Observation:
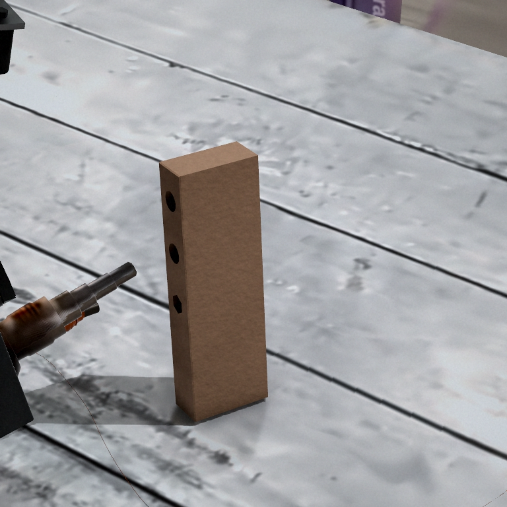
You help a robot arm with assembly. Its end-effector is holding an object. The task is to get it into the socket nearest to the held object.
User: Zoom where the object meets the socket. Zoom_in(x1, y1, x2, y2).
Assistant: zoom_in(50, 210, 200, 360)
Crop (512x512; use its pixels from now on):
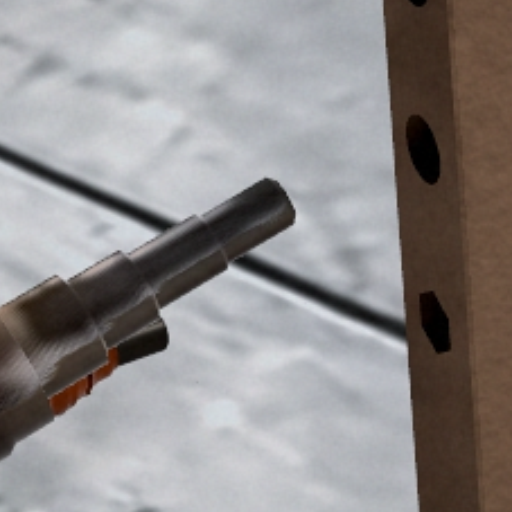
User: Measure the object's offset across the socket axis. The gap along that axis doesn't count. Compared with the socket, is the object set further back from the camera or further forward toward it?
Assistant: Further back
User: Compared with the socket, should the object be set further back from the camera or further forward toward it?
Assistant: Further forward
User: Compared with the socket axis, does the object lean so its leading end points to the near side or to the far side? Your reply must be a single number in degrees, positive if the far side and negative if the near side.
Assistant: -11.5
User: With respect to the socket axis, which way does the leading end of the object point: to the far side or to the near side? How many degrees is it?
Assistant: 11.5° to the near side
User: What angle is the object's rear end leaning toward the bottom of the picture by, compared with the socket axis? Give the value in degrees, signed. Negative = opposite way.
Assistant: +14.2
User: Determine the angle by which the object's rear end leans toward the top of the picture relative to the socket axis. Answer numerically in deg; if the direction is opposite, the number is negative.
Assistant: -14.2
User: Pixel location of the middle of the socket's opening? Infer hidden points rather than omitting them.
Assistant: [423, 149]
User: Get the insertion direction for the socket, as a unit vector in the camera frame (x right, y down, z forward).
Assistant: [0.86, -0.26, 0.43]
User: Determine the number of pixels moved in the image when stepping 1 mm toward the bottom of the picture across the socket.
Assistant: 9.6
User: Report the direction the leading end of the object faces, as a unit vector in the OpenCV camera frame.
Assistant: [0.83, -0.50, 0.23]
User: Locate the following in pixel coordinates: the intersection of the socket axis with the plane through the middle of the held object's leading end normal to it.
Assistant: [299, 185]
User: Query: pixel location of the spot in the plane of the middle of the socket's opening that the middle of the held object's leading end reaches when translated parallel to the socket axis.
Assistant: [408, 161]
